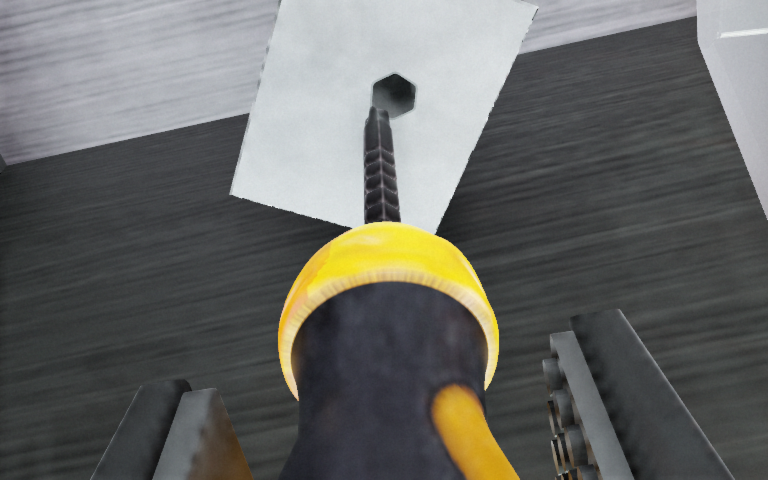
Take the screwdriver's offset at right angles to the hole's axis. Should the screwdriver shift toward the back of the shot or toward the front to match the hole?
Toward the back

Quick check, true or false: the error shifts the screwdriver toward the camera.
True

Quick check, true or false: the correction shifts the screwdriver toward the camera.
False

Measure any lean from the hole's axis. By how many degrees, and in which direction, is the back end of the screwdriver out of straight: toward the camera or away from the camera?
3°, toward the camera

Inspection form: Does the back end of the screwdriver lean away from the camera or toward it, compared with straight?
The back end leans 3° toward the camera.

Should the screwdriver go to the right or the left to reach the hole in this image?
The right

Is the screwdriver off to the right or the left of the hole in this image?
The left
